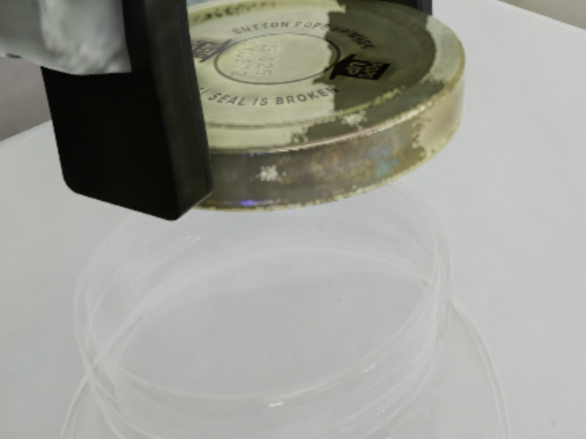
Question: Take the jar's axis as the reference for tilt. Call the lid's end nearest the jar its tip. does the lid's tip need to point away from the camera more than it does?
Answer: yes

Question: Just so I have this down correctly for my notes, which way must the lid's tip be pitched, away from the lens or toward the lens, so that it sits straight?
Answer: Away

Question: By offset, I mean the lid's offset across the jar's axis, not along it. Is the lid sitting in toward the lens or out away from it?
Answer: out

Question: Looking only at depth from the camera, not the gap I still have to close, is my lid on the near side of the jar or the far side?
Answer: It's on the far side.

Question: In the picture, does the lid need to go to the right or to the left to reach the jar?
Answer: It needs to go to the left.
